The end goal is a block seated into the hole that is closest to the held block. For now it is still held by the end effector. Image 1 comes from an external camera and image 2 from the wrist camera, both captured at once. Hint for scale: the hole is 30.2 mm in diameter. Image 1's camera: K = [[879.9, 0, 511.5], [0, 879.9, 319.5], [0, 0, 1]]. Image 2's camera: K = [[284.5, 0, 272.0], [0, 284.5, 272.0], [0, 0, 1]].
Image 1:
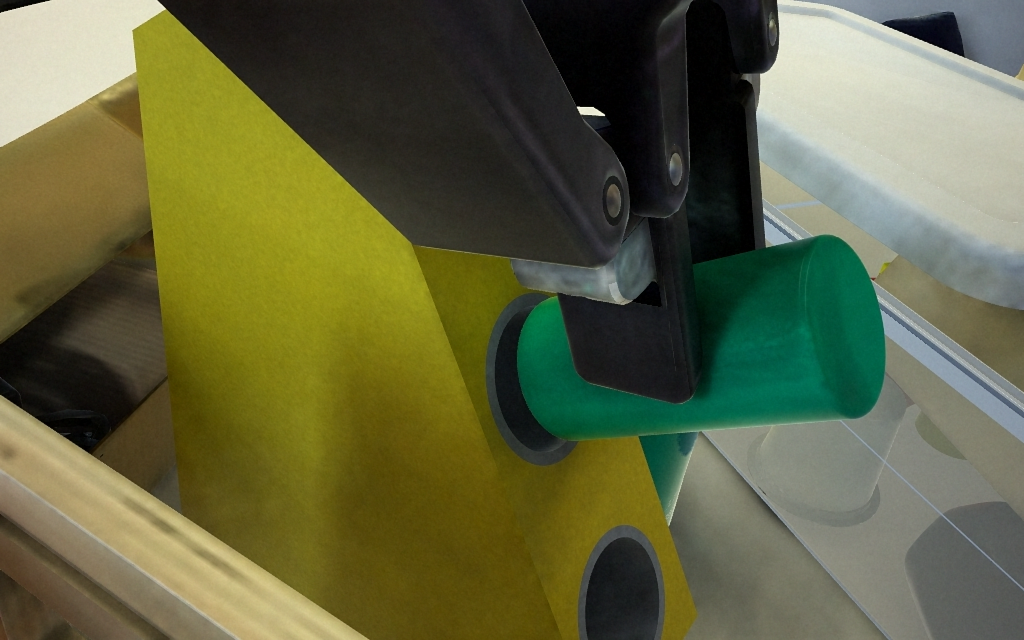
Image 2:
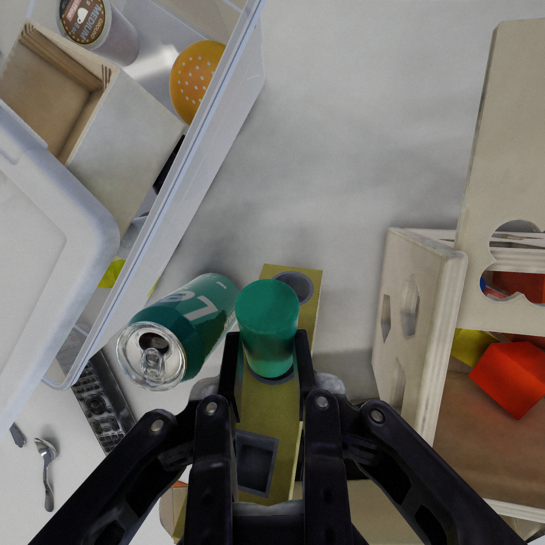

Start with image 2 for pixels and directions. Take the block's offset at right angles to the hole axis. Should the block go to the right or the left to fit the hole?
It should go to the right.
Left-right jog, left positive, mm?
-1.9 mm
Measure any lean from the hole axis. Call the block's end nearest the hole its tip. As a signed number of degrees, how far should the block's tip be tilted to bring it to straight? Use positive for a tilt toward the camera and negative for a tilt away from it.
+5°
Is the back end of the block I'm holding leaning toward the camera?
Yes.
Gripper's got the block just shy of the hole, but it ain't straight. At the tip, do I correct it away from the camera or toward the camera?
Toward
